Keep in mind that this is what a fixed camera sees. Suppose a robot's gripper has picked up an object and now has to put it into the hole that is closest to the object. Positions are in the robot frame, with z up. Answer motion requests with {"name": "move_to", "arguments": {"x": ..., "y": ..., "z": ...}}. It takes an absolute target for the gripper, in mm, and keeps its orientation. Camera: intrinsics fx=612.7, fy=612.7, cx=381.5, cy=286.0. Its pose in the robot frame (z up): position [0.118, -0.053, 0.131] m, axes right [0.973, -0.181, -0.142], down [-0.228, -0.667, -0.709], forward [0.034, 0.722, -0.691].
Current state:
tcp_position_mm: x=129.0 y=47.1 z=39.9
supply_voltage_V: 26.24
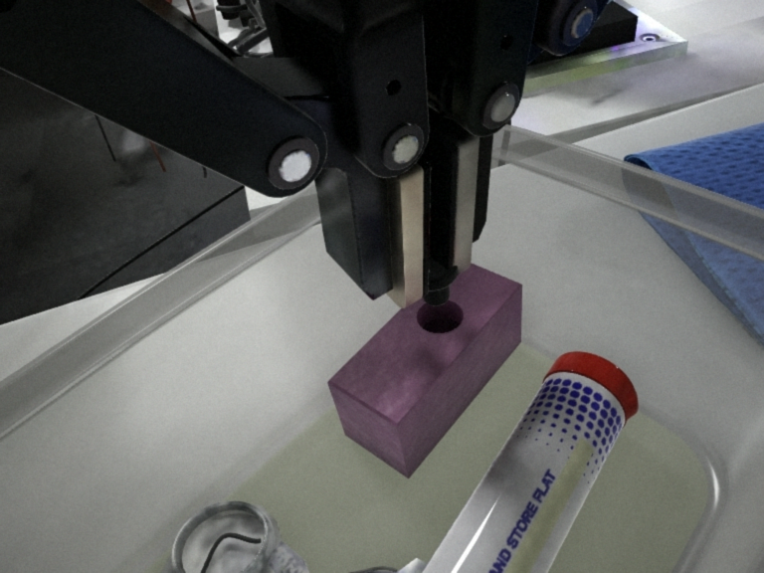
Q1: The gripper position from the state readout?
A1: x=129.0 y=47.1 z=39.9
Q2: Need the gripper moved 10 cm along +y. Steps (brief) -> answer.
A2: Now at x=129.0 y=47.1 z=39.9
Move by x=0.0 y=100.0 z=0.0
x: 129.0 + 0.0 = 129.0
y: 47.1 + 100.0 = 147.1
z: 39.9 + 0.0 = 39.9
Final answer: {"name": "move_to", "arguments": {"x": 129.0, "y": 147.1, "z": 39.9}}
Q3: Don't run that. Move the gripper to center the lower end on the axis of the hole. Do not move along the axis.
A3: {"name": "move_to", "arguments": {"x": 129.9, "y": 50.5, "z": 39.9}}
